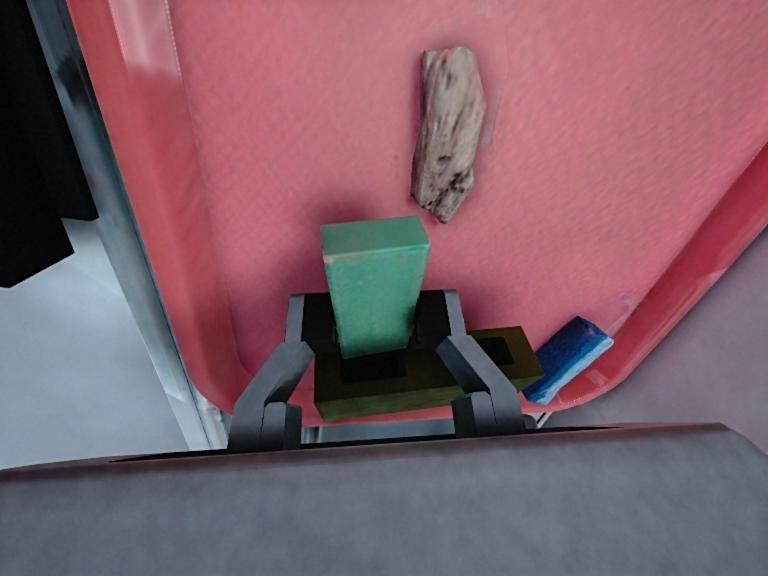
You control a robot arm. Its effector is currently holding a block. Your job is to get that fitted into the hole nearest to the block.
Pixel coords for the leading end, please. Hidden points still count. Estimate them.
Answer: (373, 340)
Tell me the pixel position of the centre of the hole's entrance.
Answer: (372, 364)
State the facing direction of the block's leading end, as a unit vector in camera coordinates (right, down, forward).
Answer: [-0.04, 0.62, 0.78]
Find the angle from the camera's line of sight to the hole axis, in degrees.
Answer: 21
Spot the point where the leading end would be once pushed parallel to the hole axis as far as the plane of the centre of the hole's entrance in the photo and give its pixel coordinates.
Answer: (372, 346)
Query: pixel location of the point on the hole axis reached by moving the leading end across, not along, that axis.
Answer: (372, 358)
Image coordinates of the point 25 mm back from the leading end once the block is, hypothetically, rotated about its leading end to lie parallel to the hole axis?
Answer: (375, 311)
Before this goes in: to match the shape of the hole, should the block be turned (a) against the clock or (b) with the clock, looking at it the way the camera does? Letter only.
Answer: b
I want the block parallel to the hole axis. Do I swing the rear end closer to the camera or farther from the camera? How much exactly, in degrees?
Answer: 1° closer
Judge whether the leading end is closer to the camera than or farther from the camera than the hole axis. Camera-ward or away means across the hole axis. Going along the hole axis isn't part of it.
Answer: Farther
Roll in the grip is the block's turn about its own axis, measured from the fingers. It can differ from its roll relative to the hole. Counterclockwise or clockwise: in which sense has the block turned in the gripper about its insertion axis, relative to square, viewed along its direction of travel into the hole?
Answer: Counterclockwise
